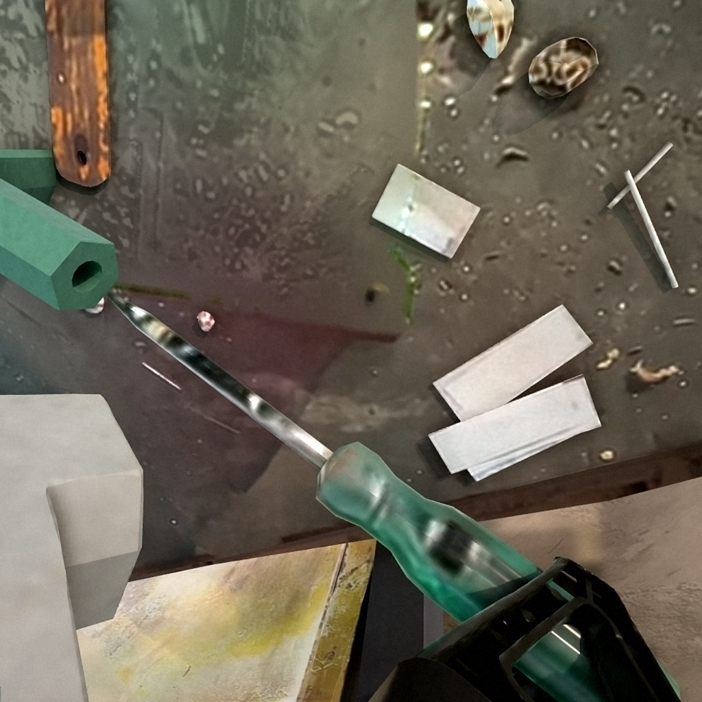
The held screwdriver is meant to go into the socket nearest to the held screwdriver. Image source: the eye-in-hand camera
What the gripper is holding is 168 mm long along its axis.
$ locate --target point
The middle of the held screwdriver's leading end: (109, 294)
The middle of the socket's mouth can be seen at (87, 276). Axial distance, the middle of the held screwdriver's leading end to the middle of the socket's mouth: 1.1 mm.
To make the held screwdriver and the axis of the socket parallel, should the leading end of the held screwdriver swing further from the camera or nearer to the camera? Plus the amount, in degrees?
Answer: 1° nearer

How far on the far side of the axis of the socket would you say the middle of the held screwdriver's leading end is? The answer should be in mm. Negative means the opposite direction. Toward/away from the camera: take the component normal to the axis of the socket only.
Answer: 9.6

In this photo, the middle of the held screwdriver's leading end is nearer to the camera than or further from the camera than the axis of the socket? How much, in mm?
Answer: 9.6 mm further

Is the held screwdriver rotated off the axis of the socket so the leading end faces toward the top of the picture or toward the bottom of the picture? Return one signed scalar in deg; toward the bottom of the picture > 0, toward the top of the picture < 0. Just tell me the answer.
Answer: -5

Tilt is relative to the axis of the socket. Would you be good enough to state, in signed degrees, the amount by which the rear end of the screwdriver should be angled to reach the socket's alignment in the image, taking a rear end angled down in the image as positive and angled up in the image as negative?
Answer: -5°

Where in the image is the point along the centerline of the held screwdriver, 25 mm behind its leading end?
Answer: (170, 341)

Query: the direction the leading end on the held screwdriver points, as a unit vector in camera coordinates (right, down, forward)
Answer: [-0.80, -0.55, 0.26]

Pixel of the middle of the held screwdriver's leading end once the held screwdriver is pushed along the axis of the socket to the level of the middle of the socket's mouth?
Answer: (106, 292)

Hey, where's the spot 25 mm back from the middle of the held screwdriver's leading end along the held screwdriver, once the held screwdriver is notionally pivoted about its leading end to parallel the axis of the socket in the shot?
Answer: (175, 334)

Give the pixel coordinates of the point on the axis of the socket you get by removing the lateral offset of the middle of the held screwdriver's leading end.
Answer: (90, 278)
